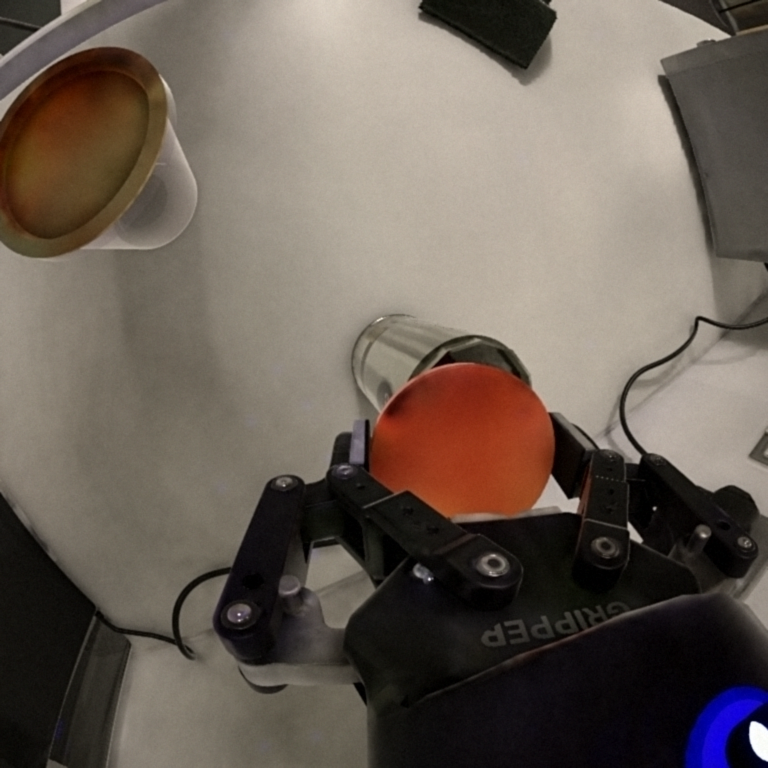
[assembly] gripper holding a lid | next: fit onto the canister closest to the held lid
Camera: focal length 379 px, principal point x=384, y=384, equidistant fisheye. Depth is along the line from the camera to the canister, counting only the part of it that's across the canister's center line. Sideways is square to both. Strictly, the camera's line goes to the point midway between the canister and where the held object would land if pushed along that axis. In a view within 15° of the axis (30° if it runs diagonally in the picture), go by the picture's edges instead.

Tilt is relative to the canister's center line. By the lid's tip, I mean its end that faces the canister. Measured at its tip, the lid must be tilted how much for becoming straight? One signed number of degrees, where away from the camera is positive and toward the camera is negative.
-15°

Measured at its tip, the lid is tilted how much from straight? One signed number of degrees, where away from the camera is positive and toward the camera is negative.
+15°

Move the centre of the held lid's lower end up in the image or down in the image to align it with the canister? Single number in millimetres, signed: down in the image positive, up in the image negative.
-19

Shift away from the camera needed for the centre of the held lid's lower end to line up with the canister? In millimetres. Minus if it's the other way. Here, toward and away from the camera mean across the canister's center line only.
10

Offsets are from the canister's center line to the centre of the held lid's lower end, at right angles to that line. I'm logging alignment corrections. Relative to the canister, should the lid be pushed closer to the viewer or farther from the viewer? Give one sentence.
It should be pushed farther from the viewer.

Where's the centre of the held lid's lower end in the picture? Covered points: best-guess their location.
x=461, y=454

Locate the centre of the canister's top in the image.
x=476, y=412

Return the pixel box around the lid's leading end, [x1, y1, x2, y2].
[369, 362, 544, 533]

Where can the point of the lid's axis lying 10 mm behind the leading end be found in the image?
x=466, y=462

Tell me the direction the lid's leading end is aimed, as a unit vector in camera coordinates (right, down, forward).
[-0.02, -0.15, 0.99]

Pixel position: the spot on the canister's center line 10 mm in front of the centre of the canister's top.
x=487, y=419

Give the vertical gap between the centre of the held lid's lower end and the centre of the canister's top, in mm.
25 mm

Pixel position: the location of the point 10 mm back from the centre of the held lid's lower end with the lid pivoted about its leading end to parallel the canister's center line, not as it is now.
x=472, y=464

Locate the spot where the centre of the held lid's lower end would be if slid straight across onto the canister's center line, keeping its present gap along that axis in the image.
x=503, y=430

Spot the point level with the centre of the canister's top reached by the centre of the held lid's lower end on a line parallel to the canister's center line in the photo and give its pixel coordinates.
x=438, y=433
